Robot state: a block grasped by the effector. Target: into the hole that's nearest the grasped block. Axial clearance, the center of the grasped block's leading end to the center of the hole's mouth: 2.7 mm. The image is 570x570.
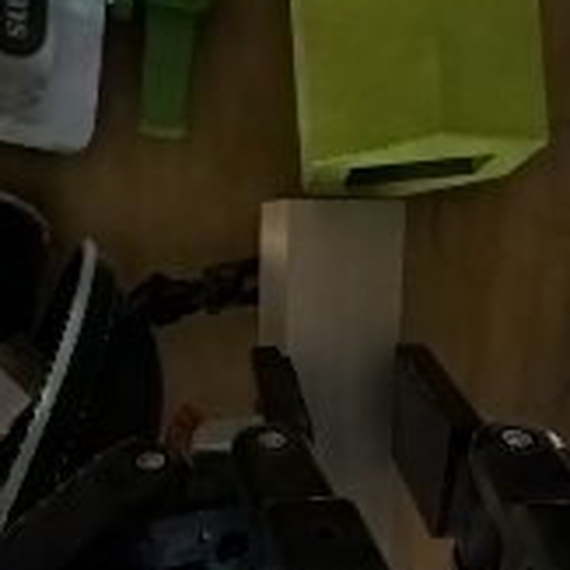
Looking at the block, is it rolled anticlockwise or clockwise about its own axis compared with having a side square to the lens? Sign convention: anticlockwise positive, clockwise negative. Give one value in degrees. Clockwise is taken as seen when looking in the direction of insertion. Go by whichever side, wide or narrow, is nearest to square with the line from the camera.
-26
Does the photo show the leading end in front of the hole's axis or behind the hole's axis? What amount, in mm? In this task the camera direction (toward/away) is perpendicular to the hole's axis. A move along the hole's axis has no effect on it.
Hard to tell from this view: somewhere between 3.0 mm in front and 9.0 mm behind. I'd look again from closer, or from another side.
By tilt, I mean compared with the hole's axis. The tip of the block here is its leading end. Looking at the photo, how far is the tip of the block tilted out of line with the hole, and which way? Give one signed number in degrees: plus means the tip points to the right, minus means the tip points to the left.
6°
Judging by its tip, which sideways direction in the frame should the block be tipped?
Left
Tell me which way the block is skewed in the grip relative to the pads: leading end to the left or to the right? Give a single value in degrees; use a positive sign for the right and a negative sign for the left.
0
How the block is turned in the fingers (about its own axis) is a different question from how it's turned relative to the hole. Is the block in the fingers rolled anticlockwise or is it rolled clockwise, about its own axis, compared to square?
clockwise
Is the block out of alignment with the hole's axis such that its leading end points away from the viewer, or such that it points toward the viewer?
toward
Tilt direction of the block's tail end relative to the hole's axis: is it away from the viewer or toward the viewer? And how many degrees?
away, 9 degrees
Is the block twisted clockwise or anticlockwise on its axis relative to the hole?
clockwise
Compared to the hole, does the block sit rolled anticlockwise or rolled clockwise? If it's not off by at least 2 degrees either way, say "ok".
clockwise
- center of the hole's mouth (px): (415, 171)
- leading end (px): (331, 200)
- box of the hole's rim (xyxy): [341, 153, 497, 187]
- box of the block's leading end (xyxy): [260, 198, 406, 202]
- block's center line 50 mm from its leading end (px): (323, 447)
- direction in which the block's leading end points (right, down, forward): [0.00, -0.99, -0.16]
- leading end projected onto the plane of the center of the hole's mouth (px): (330, 187)
